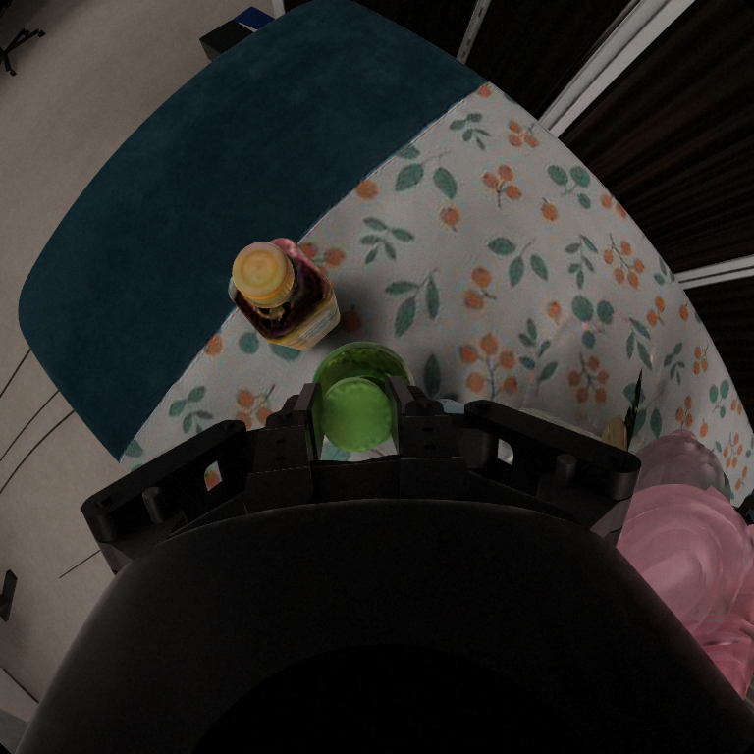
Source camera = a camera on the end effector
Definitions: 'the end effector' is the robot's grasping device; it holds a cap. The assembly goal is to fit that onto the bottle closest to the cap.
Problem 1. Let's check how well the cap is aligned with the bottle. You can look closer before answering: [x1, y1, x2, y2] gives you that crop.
[300, 340, 430, 470]
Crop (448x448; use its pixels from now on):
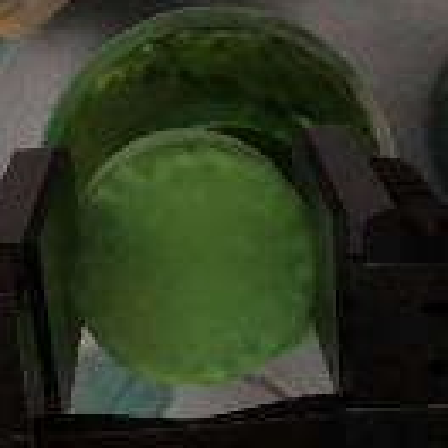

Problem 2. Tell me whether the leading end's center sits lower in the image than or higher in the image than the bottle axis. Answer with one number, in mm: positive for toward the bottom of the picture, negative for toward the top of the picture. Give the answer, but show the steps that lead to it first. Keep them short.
Leading end at (188, 242), bottle at (228, 223)
Gap along the axis ≈ 8.2 mm
Pushed straight on, it lands at (188, 234)
Its miss has a component of 11.1 px toward the bottom of the picture
Scale that way ≈ 7.41 px/mm
Offset = 11.1 / 7.41 = 1.5 mm
Answer: 1.5

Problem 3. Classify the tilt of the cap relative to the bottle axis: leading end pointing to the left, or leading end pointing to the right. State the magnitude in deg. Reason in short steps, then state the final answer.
Leading end at (188, 242)
10 mm back along its center line: (191, 255)
If it were straight, that would be at (188, 254)
The difference has a component of 2.7 px to the right
At about 8.44 px/mm, that's 2.7 / 8.44 = 0.3 mm
Its rear end leans asin(0.3 / 10) = 2° that way, so its leading end points to the left
Answer: left, 2 degrees

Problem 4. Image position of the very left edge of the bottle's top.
(129, 223)

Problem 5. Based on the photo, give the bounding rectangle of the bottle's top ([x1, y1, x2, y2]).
[130, 127, 325, 317]

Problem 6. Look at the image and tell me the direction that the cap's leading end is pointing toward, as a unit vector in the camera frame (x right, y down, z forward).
[-0.09, -0.06, 0.99]

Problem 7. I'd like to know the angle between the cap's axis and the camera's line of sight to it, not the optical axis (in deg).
9 degrees
